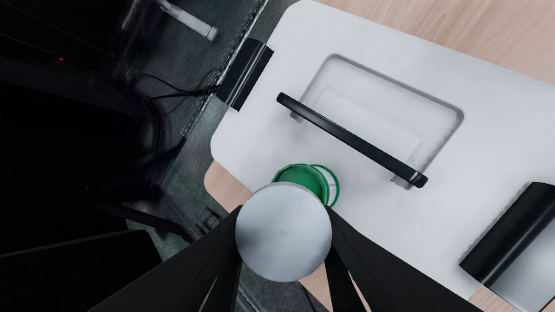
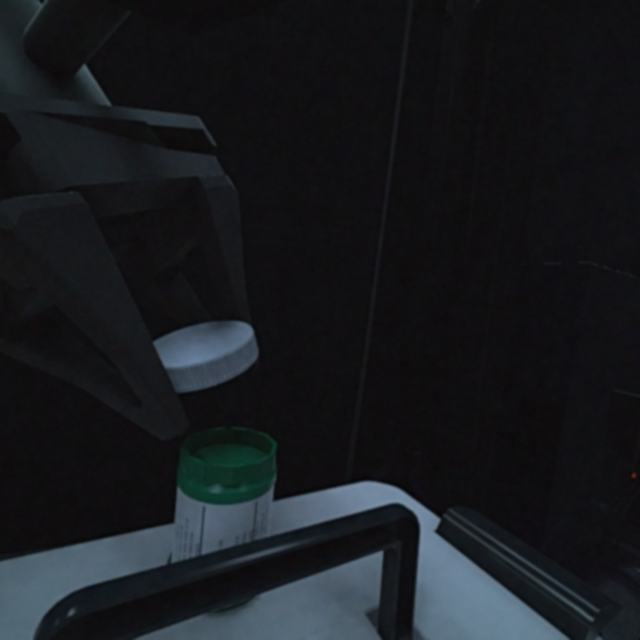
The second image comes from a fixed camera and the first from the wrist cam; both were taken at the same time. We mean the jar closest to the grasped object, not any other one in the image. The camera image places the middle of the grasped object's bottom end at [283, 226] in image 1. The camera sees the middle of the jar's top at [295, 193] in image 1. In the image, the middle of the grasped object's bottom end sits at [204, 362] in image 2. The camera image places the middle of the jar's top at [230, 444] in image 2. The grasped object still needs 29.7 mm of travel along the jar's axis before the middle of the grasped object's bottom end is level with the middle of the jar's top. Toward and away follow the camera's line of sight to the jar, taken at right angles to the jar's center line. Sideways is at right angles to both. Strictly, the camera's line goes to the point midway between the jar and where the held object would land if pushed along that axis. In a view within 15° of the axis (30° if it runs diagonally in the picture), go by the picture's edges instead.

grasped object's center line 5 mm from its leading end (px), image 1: [283, 230]
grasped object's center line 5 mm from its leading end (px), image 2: [201, 350]
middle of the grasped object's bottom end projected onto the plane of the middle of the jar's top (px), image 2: [197, 439]
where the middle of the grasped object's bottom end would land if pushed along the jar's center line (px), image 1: [301, 215]

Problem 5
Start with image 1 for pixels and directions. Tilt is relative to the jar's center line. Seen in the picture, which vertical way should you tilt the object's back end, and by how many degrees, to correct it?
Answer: Up, 13°

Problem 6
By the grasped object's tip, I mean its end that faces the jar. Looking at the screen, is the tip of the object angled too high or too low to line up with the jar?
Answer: Too high

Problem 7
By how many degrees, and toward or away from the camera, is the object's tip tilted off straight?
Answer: 17 degrees, away from the camera.

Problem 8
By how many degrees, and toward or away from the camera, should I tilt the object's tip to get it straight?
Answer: 17 degrees, toward the camera.

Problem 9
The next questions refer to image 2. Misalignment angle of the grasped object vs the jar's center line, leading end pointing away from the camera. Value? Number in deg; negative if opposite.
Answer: 13
